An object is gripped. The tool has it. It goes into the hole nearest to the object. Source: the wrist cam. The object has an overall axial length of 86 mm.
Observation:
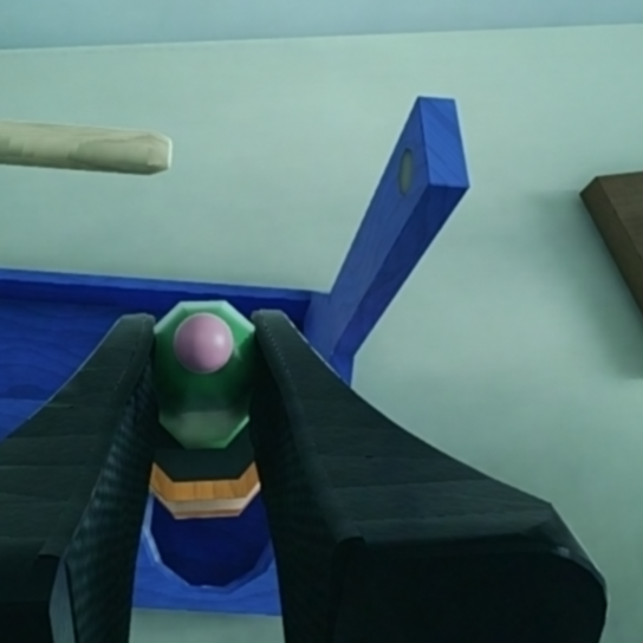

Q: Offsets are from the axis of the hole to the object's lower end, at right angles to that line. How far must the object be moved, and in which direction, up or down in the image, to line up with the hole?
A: 14.1 mm down
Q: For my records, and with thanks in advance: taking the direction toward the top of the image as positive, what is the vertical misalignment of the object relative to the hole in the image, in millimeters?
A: +14.1 mm
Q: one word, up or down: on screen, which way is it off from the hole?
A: up
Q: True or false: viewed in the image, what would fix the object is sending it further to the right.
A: True
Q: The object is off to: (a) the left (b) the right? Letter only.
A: a
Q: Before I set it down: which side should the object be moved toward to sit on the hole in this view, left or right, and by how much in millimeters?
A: Right, 3.0 millimeters
